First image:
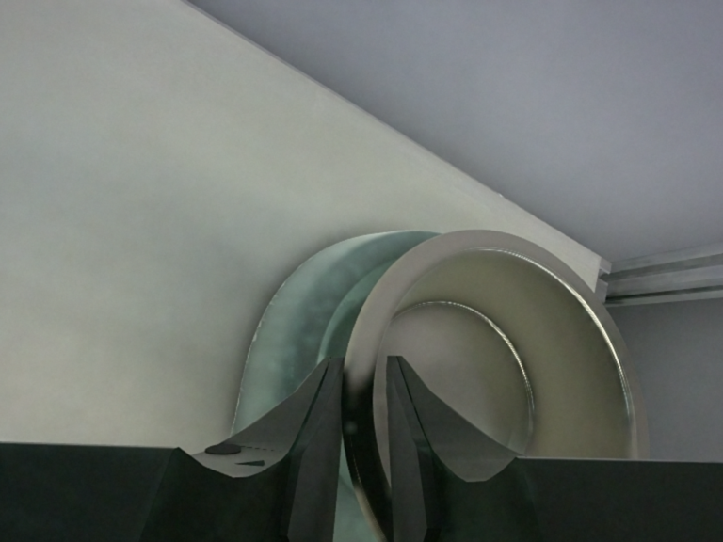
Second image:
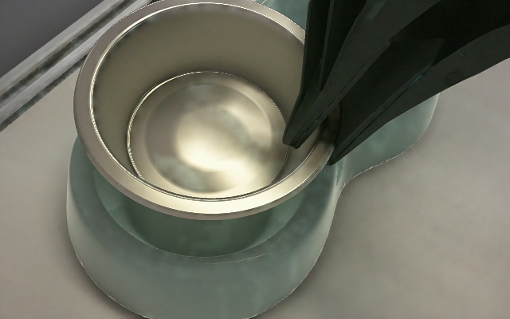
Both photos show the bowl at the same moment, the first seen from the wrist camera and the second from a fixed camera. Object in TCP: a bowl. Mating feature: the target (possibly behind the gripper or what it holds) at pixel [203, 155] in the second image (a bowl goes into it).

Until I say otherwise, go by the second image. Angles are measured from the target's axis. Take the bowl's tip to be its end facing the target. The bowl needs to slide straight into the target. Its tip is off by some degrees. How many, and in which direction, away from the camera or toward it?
7 degrees, away from the camera.
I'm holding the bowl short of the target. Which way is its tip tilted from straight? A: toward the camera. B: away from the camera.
B
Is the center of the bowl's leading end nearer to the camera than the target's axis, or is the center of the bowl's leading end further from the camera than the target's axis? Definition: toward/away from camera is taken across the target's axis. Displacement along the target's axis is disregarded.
further
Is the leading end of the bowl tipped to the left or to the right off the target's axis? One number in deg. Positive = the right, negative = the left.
+1
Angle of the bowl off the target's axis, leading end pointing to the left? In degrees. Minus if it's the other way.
-1
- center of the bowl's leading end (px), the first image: [449, 402]
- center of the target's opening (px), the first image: [441, 381]
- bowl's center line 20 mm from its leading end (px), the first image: [477, 402]
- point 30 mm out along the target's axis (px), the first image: [483, 387]
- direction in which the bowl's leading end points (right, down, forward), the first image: [-0.38, 0.28, 0.88]
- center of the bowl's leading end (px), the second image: [209, 136]
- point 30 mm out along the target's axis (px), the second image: [205, 122]
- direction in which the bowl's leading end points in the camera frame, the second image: [-0.10, 0.47, 0.88]
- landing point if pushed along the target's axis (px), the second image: [208, 144]
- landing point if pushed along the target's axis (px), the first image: [440, 400]
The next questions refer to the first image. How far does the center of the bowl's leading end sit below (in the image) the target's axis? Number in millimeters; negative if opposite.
+8.7
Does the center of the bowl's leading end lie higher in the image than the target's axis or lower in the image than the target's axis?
lower
